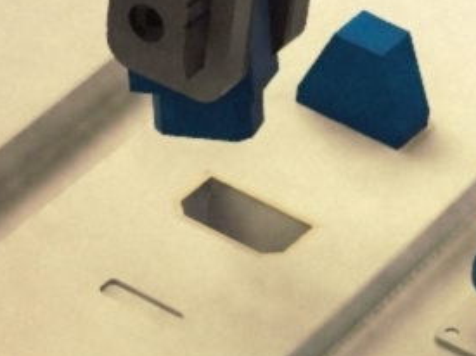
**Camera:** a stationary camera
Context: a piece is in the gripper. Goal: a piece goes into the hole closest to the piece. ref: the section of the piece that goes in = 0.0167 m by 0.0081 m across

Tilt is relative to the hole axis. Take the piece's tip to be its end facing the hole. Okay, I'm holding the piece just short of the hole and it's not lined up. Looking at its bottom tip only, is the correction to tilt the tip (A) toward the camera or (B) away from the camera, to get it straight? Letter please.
B
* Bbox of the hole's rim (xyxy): [182, 177, 311, 252]
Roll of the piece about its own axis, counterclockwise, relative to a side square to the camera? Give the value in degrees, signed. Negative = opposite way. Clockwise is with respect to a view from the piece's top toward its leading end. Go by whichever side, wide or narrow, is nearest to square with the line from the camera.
-21
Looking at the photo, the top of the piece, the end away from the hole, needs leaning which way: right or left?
right
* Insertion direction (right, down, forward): [-0.12, 0.75, 0.65]
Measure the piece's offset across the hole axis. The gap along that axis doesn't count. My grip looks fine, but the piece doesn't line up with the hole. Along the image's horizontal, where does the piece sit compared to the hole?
To the left of it.
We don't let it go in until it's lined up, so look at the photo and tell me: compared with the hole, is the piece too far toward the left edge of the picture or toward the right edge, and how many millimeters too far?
Toward the left edge, 7 mm
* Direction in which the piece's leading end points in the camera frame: [0.05, 0.86, 0.51]
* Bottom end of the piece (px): (207, 127)
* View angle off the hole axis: 51°
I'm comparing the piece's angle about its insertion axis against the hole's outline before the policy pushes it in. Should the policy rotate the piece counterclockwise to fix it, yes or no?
No.
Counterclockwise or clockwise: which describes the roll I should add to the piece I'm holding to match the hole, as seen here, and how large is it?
Clockwise, 14°.
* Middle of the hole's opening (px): (242, 217)
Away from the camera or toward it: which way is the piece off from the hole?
toward
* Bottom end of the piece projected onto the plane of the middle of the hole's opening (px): (196, 224)
